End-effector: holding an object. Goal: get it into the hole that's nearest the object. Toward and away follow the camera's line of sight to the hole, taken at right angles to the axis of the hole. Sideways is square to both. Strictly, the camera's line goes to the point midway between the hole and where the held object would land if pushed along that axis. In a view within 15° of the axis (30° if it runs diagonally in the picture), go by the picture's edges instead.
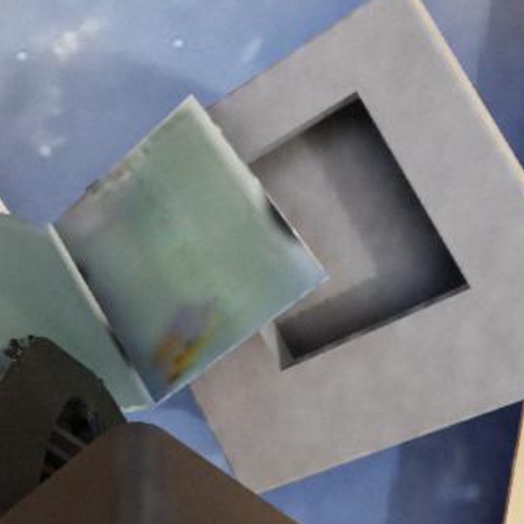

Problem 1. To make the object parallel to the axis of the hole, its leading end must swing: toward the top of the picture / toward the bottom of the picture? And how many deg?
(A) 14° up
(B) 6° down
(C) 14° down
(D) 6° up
A
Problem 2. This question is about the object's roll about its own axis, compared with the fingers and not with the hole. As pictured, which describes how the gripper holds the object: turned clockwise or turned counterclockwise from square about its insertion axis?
It's held turned clockwise from square.
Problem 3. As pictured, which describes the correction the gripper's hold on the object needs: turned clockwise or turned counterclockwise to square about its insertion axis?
It needs to be turned counterclockwise.
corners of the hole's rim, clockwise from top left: (186, 194), (356, 91), (471, 288), (281, 371)
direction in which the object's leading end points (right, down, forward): [0.56, 0.12, 0.82]
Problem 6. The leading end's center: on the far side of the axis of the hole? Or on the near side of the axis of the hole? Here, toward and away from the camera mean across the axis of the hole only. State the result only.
far side
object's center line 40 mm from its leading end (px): (54, 224)
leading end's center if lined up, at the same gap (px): (276, 256)
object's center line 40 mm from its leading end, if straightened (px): (70, 285)
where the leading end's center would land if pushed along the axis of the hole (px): (227, 234)
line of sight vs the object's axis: 29°
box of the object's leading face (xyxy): [50, 96, 330, 409]
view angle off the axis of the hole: 15°
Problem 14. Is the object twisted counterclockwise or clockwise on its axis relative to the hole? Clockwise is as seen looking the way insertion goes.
counterclockwise
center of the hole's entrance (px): (317, 237)
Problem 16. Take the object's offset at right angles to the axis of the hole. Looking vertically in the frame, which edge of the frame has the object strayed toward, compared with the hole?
The top edge
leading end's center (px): (174, 252)
